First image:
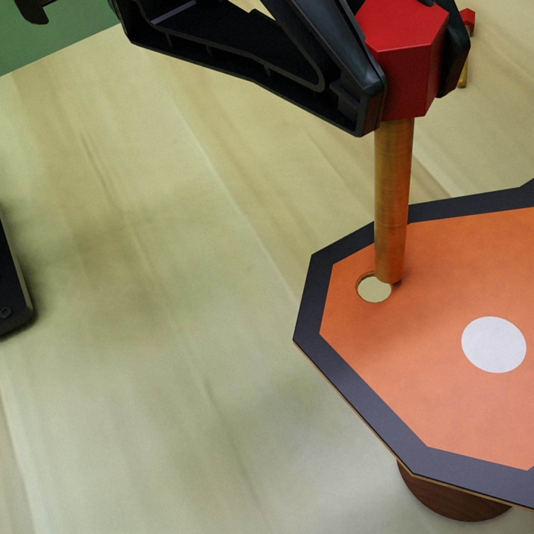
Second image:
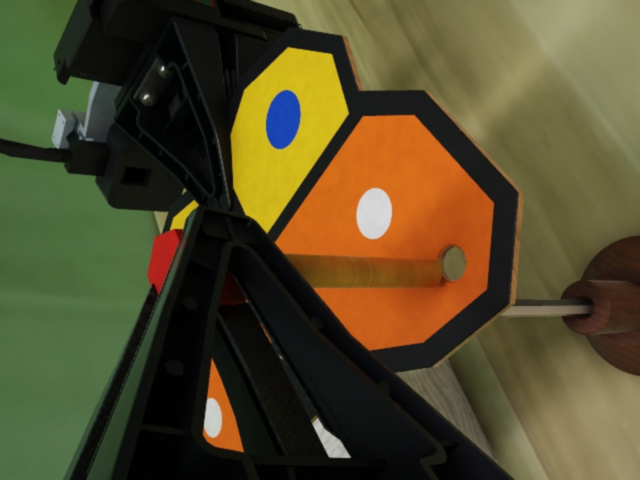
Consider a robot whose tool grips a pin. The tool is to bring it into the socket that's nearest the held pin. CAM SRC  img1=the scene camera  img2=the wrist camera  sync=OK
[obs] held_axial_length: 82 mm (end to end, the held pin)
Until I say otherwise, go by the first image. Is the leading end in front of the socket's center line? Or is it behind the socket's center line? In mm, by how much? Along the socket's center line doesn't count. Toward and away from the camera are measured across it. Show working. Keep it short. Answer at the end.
The first image: leading end at (388, 274), socket at (374, 286)
The second image: leading end at (434, 273), socket at (451, 263)
Let g be the gap along the axis, d the offset away from the first image's camera, and s the offset to the right in the first image
s ≈ 3.9 mm
In the first image it looks 3.6 mm out along the axis: 0.51 g + 0.86 d - 0.02 s = 3.6
In the second image it looks 4.4 mm out along the axis: 0.64 g - 0.03 d + 0.77 s = 4.4
Solving: g = 2.3 mm, d = 2.9 mm
Answer: behind, 2.9 mm
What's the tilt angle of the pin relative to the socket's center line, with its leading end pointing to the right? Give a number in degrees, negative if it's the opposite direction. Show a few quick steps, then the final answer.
Leading end at (388, 274)
50 mm back along its center line: (393, 150)
If it were straight, that would be at (394, 151)
The difference has a component of 1.8 px to the left
At about 4.8 px/mm, that's 1.8 / 4.8 = 0.4 mm
Its tail end leans asin(0.4 / 50) = 0° that way
Answer: 0
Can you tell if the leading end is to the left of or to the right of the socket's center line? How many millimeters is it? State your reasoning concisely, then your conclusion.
Leading end at (388, 274), socket at (374, 286)
Gap along the axis ≈ 2.4 mm
Pushed straight in, it lands at (388, 278)
Its miss has a component of 13.9 px to the right
Scale that way ≈ 3.58 px/mm
Offset = 13.9 / 3.58 = 3.9 mm
Answer: right, 3.9 mm
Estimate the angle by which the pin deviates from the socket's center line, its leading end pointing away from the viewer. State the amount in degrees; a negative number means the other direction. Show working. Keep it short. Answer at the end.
Leading end at (388, 274)
50 mm back along its center line: (393, 150)
If it were straight, that would be at (394, 151)
The difference has a component of 0.4 px away from the viewer
At about 3.51 px/mm, that's 0.4 / 3.51 = 0.1 mm
Its tail end leans asin(0.1 / 50) = 0° that way
Answer: 0
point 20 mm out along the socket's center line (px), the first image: (374, 247)
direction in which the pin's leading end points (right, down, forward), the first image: [0.15, 0.53, 0.83]
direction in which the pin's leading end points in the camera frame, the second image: [0.77, 0.04, 0.64]
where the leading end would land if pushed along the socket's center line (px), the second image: (440, 273)
